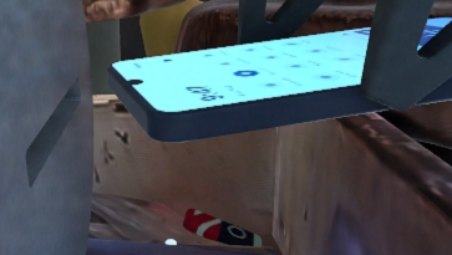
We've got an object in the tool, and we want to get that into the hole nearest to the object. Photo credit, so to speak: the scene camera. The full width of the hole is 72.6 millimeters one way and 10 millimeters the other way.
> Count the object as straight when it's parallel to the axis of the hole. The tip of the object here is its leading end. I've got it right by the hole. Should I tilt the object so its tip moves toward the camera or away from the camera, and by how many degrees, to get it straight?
Tip away from the camera, 17°
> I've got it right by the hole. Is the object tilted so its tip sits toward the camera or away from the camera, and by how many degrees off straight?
Tip toward the camera, 17°
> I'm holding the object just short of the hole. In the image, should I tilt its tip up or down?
Up
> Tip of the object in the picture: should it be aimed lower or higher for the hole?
higher
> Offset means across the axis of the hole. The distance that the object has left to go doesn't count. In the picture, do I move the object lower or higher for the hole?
Move it lower in the picture.
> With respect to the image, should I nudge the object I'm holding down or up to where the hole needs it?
down
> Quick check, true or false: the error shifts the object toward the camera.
False
